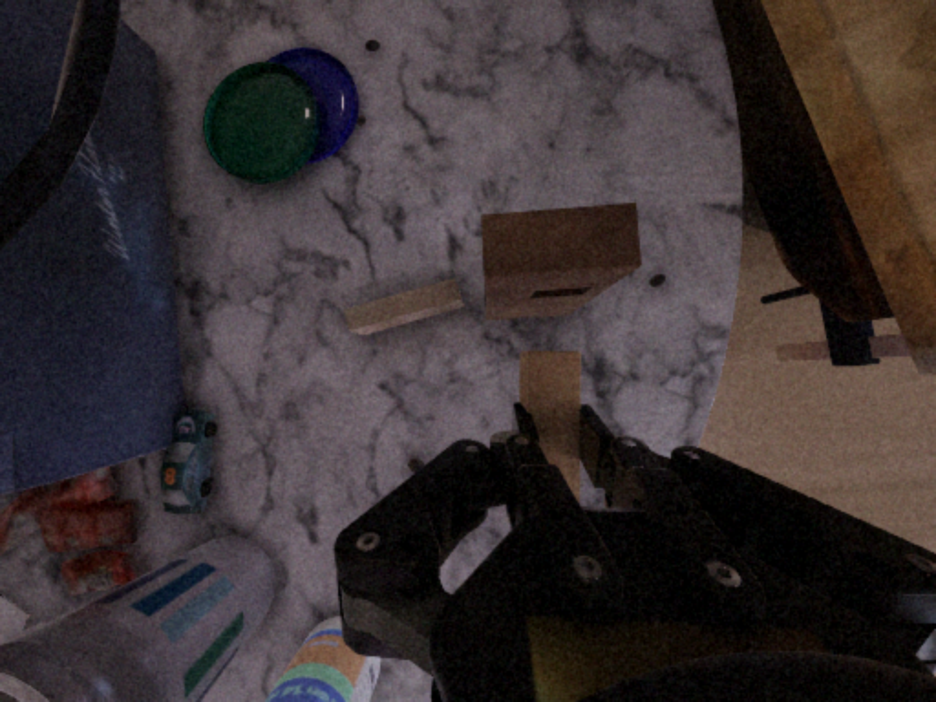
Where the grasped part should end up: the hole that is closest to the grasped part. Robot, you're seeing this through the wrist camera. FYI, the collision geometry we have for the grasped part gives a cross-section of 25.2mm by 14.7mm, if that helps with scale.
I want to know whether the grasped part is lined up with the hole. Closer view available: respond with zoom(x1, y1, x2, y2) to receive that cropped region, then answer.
zoom(420, 220, 690, 490)
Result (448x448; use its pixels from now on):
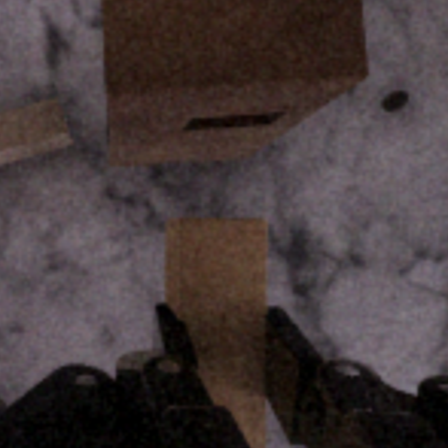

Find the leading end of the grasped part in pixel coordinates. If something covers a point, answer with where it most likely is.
(214, 219)

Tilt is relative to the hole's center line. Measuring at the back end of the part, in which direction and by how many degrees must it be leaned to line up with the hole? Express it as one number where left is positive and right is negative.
-4°

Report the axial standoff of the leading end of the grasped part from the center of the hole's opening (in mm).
28.0 mm

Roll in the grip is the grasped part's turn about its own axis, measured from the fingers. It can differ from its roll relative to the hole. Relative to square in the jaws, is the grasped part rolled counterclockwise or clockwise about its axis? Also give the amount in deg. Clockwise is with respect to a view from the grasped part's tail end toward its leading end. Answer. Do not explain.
clockwise, 10°

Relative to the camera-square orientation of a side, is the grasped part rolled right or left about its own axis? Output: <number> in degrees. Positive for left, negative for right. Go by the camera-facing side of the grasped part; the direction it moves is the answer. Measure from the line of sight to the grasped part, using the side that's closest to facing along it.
-21

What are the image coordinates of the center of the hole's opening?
(231, 122)

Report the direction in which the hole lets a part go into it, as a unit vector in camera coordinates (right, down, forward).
[-0.05, -1.00, 0.06]

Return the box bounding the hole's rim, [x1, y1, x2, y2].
[182, 112, 286, 130]

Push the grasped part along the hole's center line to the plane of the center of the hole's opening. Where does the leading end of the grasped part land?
(208, 124)

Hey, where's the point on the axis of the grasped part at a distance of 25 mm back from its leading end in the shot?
(214, 305)

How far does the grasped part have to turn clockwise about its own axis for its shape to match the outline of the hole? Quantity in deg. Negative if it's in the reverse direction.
-11

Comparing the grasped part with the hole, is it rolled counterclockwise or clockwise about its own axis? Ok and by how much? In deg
clockwise, 11°

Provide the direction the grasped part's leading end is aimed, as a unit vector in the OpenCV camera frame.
[0.02, -1.00, 0.04]

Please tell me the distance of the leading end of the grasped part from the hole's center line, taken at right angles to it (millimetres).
6.7 mm

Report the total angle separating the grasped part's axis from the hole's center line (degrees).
4°
